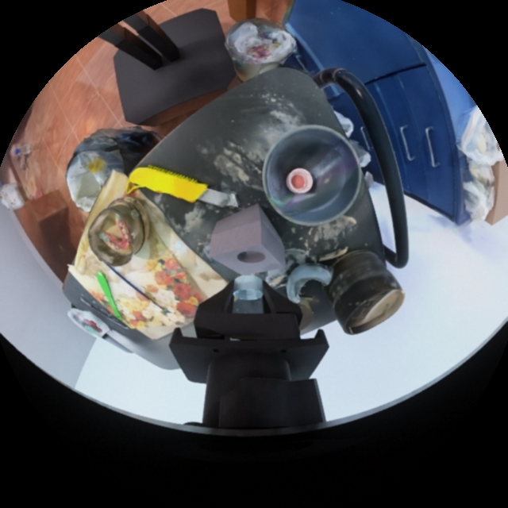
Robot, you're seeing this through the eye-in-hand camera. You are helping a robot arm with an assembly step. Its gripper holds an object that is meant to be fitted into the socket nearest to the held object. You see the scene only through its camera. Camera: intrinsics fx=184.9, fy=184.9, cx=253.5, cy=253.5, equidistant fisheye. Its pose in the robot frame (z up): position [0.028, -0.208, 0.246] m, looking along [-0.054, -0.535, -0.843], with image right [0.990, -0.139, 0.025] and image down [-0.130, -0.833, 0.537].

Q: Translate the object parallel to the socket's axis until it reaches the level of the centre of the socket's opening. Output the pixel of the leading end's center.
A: [248, 255]
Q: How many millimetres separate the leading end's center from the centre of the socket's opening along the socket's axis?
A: 30.8 mm
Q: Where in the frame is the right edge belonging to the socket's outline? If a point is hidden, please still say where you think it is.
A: [265, 257]
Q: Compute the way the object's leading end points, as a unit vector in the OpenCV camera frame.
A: [-0.01, -0.83, 0.56]
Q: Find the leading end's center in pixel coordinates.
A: [248, 281]
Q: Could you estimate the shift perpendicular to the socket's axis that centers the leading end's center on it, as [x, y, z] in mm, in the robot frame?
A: [2.2, -5.3, -3.0]
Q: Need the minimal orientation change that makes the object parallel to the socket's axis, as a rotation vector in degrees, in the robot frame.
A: [8, -2, 0]
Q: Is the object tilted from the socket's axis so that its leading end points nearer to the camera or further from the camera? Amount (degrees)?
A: 9° further
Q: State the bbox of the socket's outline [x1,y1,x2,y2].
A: [237, 251, 265, 263]
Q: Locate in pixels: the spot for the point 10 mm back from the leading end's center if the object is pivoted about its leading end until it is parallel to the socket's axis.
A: [248, 290]
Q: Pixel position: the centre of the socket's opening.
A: [251, 257]
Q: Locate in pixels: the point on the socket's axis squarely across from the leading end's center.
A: [251, 282]
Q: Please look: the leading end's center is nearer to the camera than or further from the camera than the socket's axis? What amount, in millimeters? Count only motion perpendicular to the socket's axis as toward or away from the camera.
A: Can't tell exactly from this view: probably between 14.0 mm nearer and 2.0 mm nearer. I'd look again from closer, or from another side.
